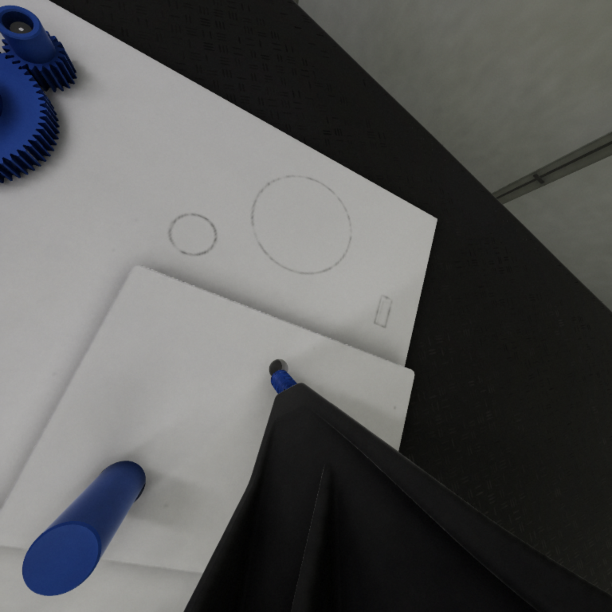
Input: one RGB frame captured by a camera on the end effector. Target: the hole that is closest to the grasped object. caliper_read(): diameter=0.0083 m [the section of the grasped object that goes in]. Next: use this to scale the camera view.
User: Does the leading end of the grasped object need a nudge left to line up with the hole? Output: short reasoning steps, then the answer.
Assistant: Leading end at [279, 378], hole at [278, 368]
Gap along the axis ≈ 11.6 mm
Pushed straight in, it lands at [274, 375]
Its miss has a component of 4.0 px left
Scale that way ≈ 2.09 px/mm
Offset = 4.0 / 2.09 = 1.9 mm
So: no

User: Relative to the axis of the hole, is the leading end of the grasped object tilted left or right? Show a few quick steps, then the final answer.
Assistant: Leading end at [279, 378]
10 mm back along its center line: [287, 388]
If it were straight, that would be at [284, 381]
The difference has a component of 3.1 px right
At about 2.5 px/mm, that's 3.1 / 2.5 = 1.2 mm
Its tail end leans asin(1.2 / 10) = 7° that way, so its leading end points left
So: left

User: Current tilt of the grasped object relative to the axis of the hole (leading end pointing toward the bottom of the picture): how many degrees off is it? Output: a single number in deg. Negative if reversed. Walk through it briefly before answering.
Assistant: Leading end at [279, 378]
10 mm back along its center line: [287, 388]
If it were straight, that would be at [284, 381]
The difference has a component of 7.6 px toward the bottom of the picture
At about 2.65 px/mm, that's 7.6 / 2.65 = 2.9 mm
Its tail end leans asin(2.9 / 10) = 17° that way, so its leading end points toward the top of the picture
So: -17

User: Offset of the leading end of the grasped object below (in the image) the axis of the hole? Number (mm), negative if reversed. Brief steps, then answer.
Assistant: Leading end at [279, 378], hole at [278, 368]
Gap along the axis ≈ 11.6 mm
Pushed straight in, it lands at [274, 375]
Its miss has a component of 6.5 px toward the bottom of the picture
Scale that way ≈ 2.18 px/mm
Offset = 6.5 / 2.18 = 3.0 mm
So: +3.0
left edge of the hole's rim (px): [269, 369]
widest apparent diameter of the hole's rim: 20 px
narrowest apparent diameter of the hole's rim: 18 px
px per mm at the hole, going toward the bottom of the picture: 2.2
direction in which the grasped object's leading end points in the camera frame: [-0.40, -0.14, 0.91]
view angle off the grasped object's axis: 30°
